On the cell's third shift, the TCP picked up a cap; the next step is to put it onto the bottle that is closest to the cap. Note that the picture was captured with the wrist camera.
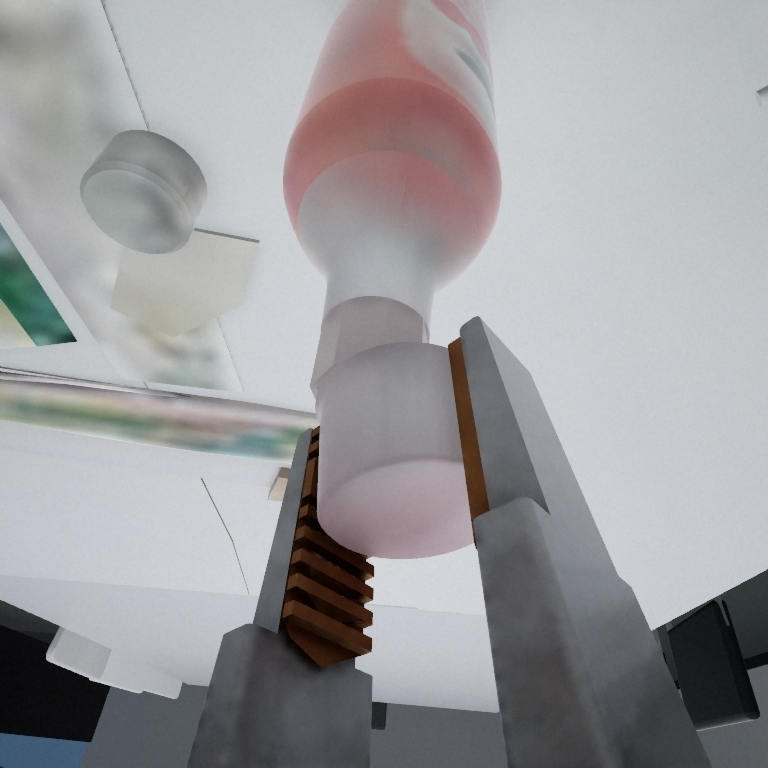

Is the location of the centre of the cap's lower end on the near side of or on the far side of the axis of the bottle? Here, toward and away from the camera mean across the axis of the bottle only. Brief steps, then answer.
Leading end at (402, 407), bottle at (367, 398)
Gap along the axis ≈ 8.4 mm
Pushed straight on, it lands at (404, 371)
Its miss has a component of 29.7 px to the near side
Scale that way ≈ 3.0 px/mm
Offset = 29.7 / 3.0 = 9.9 mm
=> Near side

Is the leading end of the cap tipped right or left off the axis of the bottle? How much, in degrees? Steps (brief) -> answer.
Leading end at (402, 407)
20 mm back along its center line: (413, 503)
If it were straight, that would be at (395, 510)
The difference has a component of 16.5 px right
At about 6.37 px/mm, that's 16.5 / 6.37 = 2.6 mm
Its tail end leans asin(2.6 / 20) = 7° that way, so its leading end points left
=> 7° left

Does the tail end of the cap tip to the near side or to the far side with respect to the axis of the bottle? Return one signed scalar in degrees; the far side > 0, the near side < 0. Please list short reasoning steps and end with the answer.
If it were straight, the cap would be seen about 55° from end-on
It's seen about 48° from end-on
Its tail end leans 55 - 48 = 7° to the near side, so its leading end points to the far side
=> -7

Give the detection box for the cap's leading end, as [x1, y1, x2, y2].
[315, 341, 488, 459]

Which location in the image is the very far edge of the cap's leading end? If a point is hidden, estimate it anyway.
(396, 459)

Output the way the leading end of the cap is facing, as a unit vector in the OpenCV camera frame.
[-0.06, -0.71, 0.70]

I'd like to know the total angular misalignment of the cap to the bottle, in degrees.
11
